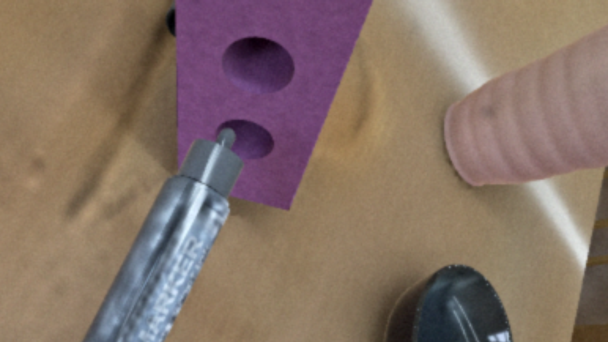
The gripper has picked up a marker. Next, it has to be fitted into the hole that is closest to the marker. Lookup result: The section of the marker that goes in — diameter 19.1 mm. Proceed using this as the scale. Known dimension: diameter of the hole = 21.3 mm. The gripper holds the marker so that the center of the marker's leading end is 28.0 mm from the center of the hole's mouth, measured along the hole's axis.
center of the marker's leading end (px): [230, 129]

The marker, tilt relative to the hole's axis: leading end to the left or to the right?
right

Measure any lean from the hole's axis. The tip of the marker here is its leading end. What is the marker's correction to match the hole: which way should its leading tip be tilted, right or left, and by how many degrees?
Left, 8 degrees
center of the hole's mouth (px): [257, 67]

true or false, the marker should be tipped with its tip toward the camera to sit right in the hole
false

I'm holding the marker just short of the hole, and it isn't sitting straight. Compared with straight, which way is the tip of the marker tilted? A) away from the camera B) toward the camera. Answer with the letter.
B
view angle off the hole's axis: 46°
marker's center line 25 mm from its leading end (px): [187, 213]

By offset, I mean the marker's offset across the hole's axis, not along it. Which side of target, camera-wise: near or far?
Near.

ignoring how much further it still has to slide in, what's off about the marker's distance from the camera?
it's too close
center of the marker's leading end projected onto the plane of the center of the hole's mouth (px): [257, 50]
